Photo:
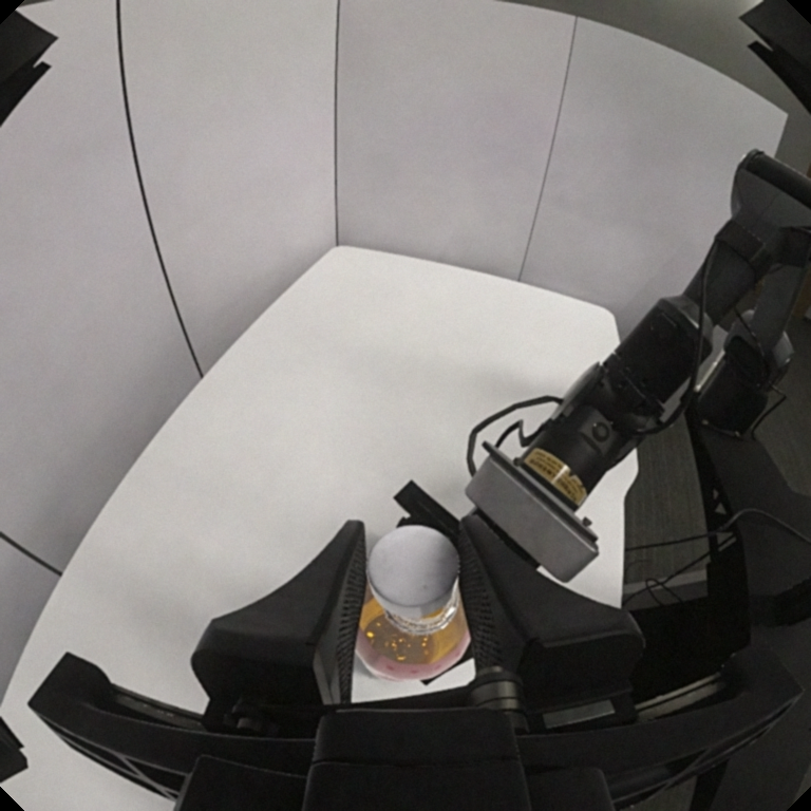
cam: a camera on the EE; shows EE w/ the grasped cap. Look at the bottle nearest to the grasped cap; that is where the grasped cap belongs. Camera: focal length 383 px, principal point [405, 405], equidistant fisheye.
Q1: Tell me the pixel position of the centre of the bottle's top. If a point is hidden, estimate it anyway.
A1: [423, 589]
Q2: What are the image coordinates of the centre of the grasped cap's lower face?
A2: [413, 578]
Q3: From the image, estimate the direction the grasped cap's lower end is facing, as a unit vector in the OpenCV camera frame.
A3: [0.04, 0.76, 0.65]
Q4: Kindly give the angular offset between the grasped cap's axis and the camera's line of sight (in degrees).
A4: 23°
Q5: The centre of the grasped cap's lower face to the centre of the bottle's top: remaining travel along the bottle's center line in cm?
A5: 0.48 cm
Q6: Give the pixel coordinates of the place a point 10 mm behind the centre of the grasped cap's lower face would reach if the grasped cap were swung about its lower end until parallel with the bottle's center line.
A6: [416, 569]
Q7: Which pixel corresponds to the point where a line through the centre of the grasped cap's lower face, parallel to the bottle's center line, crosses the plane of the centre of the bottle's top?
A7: [412, 581]
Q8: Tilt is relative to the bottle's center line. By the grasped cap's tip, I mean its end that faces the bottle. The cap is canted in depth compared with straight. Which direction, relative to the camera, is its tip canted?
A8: Toward the camera
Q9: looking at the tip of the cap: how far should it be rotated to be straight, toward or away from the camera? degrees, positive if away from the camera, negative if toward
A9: +5°
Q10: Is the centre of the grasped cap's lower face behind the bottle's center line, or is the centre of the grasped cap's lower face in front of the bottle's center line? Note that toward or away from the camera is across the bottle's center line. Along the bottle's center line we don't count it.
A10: behind
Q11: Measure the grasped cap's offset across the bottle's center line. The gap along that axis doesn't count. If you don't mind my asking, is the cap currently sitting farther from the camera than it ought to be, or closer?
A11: farther
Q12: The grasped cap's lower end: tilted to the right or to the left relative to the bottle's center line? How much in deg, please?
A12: right, 8°
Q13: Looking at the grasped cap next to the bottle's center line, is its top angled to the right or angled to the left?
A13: left
